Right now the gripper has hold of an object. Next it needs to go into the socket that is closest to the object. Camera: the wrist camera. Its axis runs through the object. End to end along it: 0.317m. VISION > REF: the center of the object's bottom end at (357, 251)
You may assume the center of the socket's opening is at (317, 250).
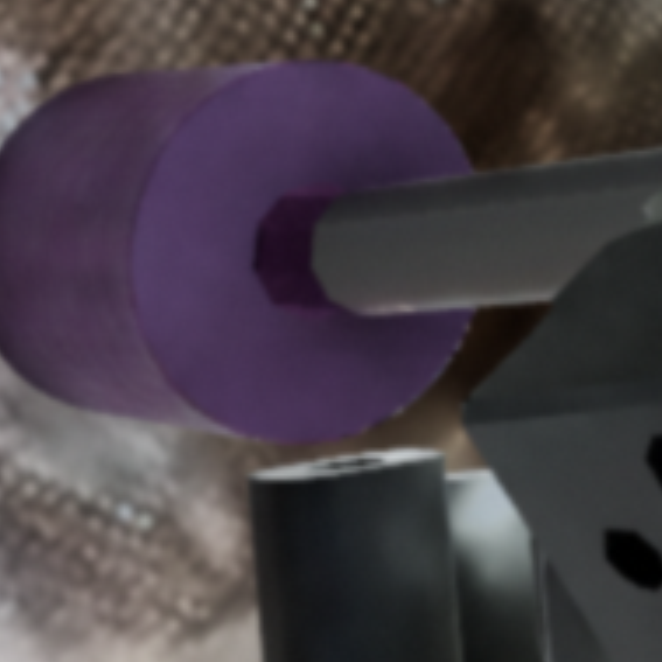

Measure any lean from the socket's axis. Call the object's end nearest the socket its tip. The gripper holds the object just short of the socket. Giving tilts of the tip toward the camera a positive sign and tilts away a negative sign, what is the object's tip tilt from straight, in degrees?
+6°
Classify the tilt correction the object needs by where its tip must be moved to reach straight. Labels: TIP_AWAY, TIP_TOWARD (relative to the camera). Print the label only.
TIP_AWAY
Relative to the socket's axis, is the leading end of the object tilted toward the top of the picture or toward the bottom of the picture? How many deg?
down, 4°
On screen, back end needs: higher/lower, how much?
Lower, 4°
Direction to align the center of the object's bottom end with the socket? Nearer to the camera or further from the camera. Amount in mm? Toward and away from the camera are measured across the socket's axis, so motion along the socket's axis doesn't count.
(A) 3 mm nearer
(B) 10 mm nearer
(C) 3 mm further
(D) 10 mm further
A
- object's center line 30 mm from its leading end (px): (551, 234)
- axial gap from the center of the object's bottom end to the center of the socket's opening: 2 mm
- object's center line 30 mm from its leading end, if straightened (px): (517, 258)
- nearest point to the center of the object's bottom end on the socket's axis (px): (328, 251)
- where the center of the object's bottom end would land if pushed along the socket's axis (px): (345, 250)
